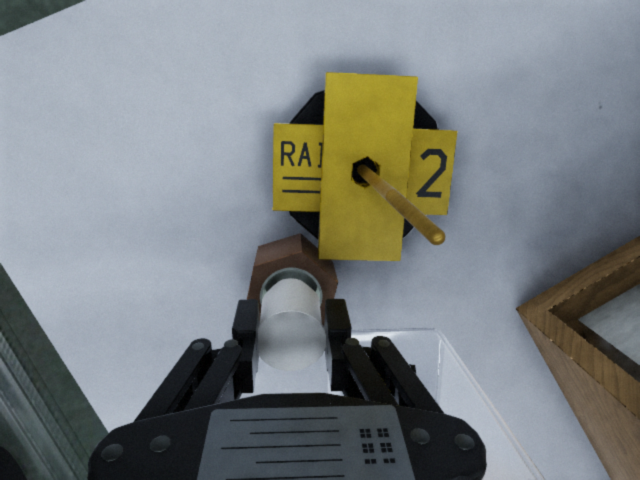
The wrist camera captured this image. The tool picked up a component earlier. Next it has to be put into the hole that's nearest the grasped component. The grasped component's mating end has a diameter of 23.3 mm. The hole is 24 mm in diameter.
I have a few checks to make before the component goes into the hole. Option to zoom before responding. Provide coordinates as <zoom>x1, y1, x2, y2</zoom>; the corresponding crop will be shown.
<zoom>210, 250, 330, 370</zoom>
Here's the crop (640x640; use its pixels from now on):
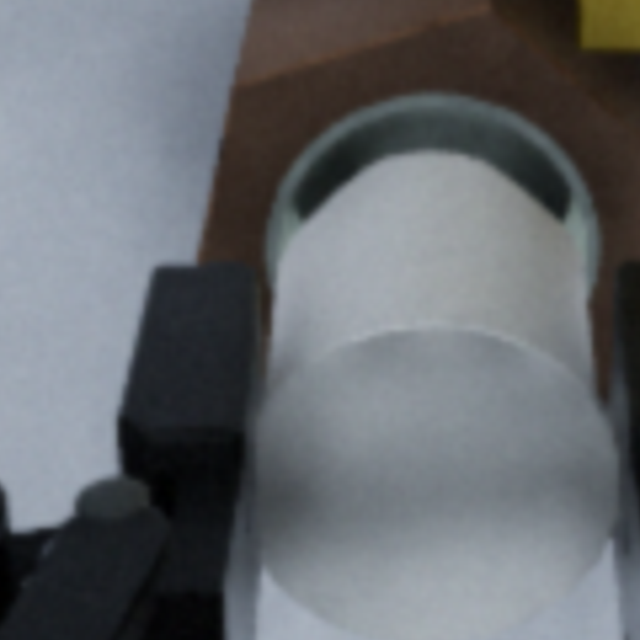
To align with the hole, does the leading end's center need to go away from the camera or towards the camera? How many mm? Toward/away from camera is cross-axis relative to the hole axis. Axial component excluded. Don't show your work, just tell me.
0.4 mm towards
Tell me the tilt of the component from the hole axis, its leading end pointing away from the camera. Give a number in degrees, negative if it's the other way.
-7
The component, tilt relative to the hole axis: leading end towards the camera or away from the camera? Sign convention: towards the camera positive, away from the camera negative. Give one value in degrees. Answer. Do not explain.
7
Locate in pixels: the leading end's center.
(431, 287)
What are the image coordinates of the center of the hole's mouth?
(433, 250)
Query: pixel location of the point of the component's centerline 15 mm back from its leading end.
(431, 398)
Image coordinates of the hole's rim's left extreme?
(279, 252)
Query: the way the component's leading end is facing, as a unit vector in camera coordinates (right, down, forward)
[-0.06, -0.39, 0.92]
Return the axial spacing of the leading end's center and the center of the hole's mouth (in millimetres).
6.0
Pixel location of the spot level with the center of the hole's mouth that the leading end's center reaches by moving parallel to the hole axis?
(431, 256)
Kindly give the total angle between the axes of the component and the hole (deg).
7
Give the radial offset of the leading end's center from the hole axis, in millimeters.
0.5
